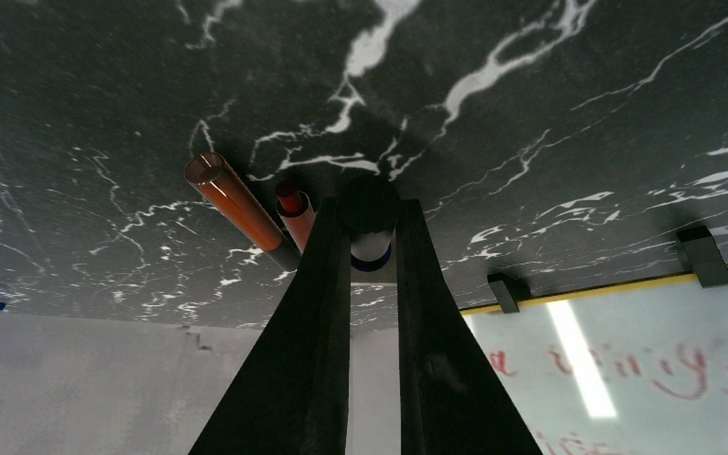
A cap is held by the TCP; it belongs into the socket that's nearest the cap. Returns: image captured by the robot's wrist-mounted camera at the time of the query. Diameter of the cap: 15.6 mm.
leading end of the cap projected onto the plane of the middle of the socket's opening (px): (367, 248)
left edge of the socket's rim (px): (346, 248)
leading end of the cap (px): (368, 241)
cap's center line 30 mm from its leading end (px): (369, 215)
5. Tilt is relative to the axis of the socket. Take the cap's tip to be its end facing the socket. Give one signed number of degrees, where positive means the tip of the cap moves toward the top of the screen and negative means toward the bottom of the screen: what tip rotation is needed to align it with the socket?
3
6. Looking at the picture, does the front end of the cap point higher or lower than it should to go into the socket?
lower
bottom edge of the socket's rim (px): (367, 269)
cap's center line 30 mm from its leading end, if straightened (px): (370, 220)
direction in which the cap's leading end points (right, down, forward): [0.01, 0.29, 0.96]
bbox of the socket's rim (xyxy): [347, 228, 388, 268]
